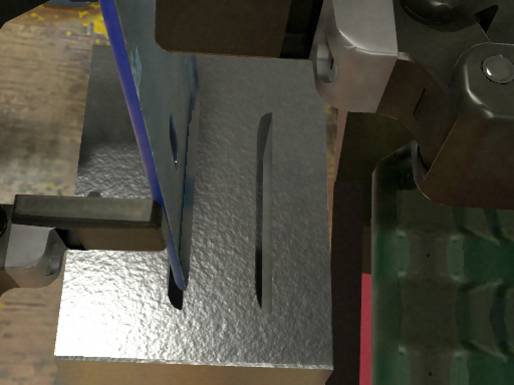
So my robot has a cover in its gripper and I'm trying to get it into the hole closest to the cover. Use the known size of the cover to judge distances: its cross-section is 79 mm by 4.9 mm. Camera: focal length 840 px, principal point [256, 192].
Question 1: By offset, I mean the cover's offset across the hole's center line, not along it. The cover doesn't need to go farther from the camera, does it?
No, it doesn't.
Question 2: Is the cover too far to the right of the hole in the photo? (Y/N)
Y
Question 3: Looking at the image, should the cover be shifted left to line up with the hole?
Yes
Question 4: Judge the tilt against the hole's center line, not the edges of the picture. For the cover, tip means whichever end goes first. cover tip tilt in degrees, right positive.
5
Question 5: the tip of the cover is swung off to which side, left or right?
right
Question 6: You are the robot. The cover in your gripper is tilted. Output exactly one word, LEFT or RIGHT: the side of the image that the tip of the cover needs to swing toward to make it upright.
LEFT
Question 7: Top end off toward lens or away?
toward
